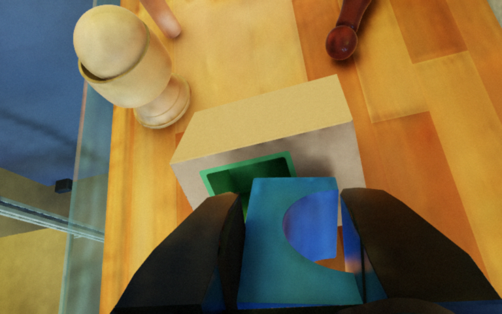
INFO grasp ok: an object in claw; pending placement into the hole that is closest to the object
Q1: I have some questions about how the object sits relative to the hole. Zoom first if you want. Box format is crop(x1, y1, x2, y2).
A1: crop(150, 54, 410, 314)
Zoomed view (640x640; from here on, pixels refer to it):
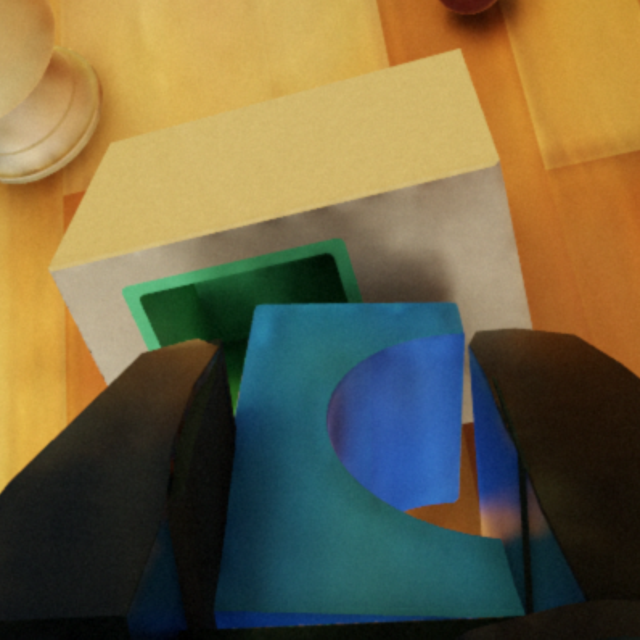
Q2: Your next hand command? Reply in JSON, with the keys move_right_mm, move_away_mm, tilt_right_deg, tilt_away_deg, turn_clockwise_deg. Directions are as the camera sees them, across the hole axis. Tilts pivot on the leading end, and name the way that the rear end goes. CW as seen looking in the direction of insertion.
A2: {"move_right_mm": -14.8, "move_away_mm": -2.3, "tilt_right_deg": 1, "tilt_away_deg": 8, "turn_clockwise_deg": -14}
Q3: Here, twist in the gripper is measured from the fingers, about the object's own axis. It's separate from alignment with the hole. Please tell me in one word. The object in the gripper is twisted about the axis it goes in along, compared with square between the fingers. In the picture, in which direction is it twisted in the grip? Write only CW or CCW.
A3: CW
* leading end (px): [356, 385]
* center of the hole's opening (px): [262, 351]
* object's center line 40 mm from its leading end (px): [361, 574]
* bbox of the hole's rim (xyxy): [137, 251, 380, 437]
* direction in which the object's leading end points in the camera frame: [0.09, -0.40, 0.91]
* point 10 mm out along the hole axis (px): [257, 393]
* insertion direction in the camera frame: [0.08, -0.53, 0.85]
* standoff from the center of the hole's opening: 4.2 mm
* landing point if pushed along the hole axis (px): [355, 367]
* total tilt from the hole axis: 8 degrees
